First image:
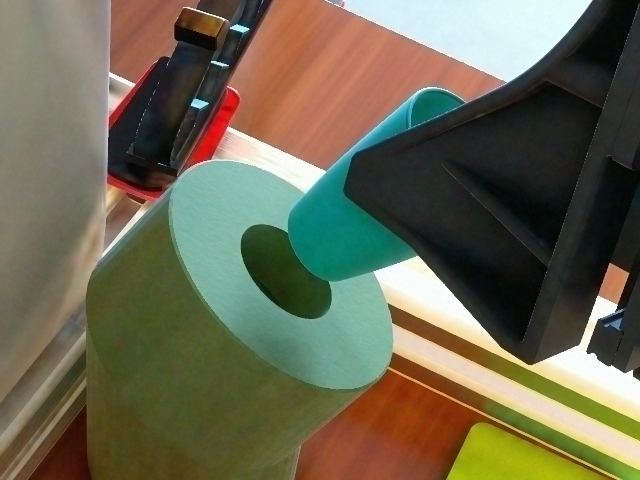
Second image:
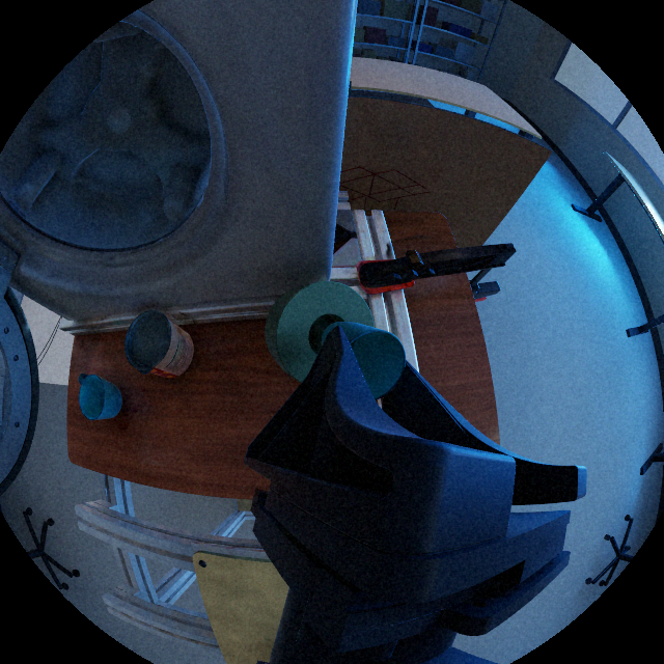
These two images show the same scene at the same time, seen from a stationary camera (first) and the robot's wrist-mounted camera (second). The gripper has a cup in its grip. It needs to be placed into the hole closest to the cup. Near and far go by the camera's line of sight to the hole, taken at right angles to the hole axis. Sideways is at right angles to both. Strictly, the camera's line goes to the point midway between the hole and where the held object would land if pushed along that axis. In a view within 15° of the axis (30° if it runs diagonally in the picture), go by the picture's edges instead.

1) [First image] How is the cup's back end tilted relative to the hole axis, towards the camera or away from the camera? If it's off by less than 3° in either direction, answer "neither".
Towards
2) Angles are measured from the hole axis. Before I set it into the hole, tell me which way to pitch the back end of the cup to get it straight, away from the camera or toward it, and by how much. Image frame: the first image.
Away from the camera by 6°
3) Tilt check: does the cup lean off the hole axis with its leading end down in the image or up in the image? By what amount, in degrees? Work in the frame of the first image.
Up, 9°
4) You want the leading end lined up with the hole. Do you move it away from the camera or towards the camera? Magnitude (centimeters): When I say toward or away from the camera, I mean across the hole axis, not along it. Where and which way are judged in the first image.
Towards, 0.05 cm
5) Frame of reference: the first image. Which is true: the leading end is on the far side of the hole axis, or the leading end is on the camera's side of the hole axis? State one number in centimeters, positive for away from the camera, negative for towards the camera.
0.05
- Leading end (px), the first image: [318, 242]
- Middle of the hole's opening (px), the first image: [286, 270]
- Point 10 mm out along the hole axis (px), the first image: [308, 250]
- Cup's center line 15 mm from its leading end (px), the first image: [355, 219]
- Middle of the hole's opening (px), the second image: [329, 336]
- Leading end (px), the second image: [338, 338]
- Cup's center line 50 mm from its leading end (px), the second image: [369, 365]
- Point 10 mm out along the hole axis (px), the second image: [335, 337]
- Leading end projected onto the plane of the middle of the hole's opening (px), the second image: [330, 336]
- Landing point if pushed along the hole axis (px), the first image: [288, 270]
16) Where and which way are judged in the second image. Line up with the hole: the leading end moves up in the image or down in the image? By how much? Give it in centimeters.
Up, 0.01 cm
